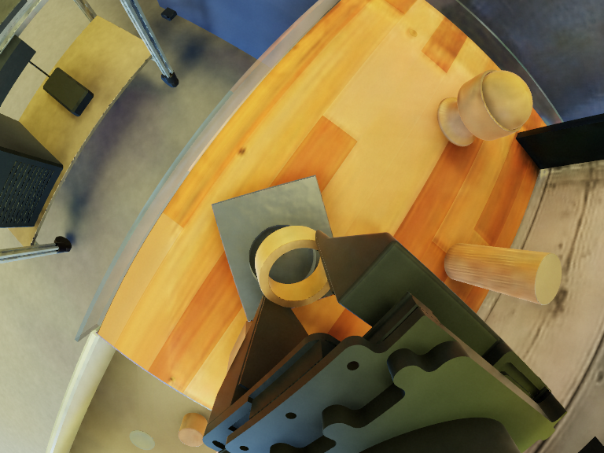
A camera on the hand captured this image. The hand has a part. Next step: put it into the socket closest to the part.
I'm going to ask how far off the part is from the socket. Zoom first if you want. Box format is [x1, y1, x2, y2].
[190, 180, 350, 340]
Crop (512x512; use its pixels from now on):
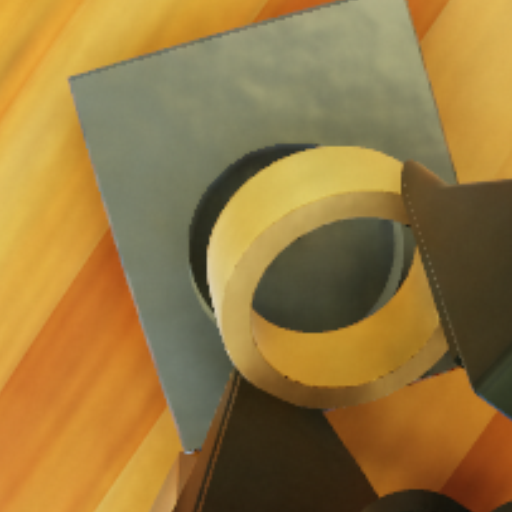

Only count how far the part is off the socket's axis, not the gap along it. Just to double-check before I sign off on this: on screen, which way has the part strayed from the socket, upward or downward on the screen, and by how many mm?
Upward, 2.0 mm

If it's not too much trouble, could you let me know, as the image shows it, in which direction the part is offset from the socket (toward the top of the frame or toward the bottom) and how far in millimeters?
Toward the top of the frame, 2.0 mm

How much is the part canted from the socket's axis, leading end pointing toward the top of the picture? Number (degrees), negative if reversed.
23

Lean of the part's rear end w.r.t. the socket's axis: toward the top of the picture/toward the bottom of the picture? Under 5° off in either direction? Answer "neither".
down

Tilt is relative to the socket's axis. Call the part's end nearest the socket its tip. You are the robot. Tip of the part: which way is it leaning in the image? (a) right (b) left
b

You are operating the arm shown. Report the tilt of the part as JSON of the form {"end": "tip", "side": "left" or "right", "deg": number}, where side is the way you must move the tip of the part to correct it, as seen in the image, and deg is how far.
{"end": "tip", "side": "right", "deg": 7}
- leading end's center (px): x=327, y=256
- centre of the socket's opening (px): x=296, y=252
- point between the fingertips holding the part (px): x=356, y=279
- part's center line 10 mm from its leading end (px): x=342, y=289
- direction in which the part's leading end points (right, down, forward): [-0.27, -0.41, 0.87]

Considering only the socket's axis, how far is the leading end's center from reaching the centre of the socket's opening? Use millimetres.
Unclear from nearly end-on: roughly 10 to 29 mm. A side view would settle it.
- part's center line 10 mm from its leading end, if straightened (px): x=334, y=264
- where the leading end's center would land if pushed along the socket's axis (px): x=313, y=241
